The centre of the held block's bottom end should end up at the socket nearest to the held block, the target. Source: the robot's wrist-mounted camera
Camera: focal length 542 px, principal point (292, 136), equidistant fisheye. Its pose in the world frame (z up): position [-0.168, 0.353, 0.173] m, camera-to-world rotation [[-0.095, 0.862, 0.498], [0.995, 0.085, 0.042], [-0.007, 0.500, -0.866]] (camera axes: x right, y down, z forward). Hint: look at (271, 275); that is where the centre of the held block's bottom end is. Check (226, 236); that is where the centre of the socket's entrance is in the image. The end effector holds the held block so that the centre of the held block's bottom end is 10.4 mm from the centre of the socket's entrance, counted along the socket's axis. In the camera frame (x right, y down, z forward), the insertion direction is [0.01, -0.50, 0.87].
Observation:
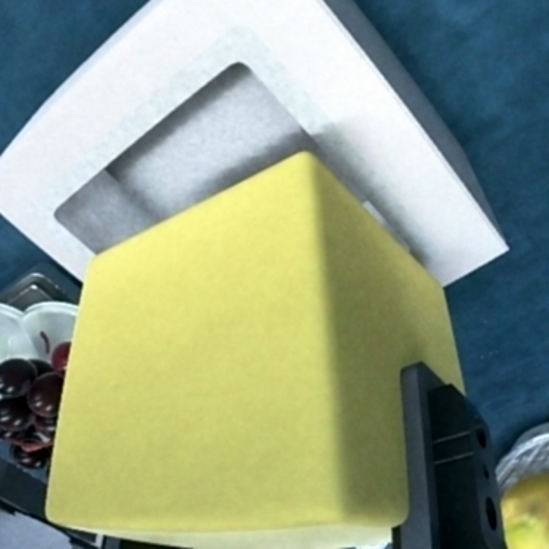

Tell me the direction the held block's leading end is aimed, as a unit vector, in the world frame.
[-0.23, -0.06, -0.97]
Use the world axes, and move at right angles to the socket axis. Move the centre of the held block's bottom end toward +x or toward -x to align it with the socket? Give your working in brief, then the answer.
Move to the right ≈ -13.0 mm, along [0.03, 1.00, 0.00]
Move away from the viewer ≈ -2.9 mm, along [1.00, -0.03, 0.00]
x: -13.0 × 0.03 + -2.9 × 1.0 = -3.3 mm
Answer: -x
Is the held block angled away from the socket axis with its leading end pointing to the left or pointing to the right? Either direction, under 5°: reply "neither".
neither
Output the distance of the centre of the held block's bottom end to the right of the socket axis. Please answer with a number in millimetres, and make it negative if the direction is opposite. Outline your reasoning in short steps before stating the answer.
Leading end at (271, 275), socket at (226, 236)
Gap along the axis ≈ 10.4 mm
Pushed straight in, it lands at (272, 249)
Its miss has a component of 46.7 px to the right
Scale that way ≈ 3.59 px/mm
Offset = 46.7 / 3.59 = 13.0 mm
Answer: 13.0
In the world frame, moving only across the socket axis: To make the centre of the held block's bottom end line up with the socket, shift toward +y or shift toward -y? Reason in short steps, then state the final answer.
Move to the right ≈ -13.0 mm, along [0.03, 1.00, 0.00]
Move away from the viewer ≈ -2.9 mm, along [1.00, -0.03, 0.00]
y: -13.0 × 1.0 + -2.9 × -0.03 = -12.9 mm
Answer: -y
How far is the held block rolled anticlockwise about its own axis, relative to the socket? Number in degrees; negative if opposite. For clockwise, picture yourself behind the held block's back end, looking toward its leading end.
-4
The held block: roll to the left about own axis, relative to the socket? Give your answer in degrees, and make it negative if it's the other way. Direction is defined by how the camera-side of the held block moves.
-4
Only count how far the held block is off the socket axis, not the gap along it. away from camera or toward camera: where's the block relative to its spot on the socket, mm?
away from camera, 2.9 mm
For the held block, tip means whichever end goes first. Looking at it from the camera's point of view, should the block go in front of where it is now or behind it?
front
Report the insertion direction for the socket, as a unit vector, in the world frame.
[0.00, 0.00, -1.00]
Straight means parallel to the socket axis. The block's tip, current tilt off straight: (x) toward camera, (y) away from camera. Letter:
x
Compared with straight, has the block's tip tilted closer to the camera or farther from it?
Closer to the camera.
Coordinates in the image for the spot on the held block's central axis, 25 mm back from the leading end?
(271, 361)
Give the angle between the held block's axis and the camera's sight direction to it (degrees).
58°
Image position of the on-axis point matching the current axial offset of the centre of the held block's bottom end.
(222, 262)
